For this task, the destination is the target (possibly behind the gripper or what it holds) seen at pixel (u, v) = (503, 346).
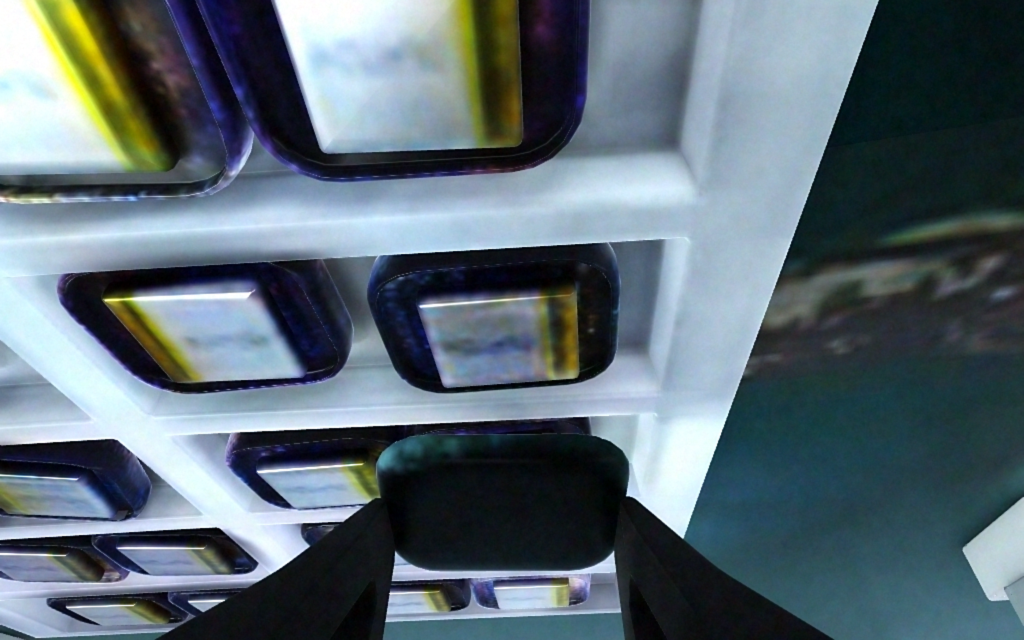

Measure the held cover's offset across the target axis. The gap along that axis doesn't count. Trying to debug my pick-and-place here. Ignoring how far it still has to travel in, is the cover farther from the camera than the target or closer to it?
Farther
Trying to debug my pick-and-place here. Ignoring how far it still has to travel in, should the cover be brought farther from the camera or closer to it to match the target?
Closer
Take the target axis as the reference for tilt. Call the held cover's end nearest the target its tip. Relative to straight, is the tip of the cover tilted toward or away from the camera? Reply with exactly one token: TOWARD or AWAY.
AWAY
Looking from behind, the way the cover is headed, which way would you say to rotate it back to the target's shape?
Counterclockwise.
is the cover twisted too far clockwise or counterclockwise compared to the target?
clockwise
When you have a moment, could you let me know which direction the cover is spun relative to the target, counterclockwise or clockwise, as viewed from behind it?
Clockwise
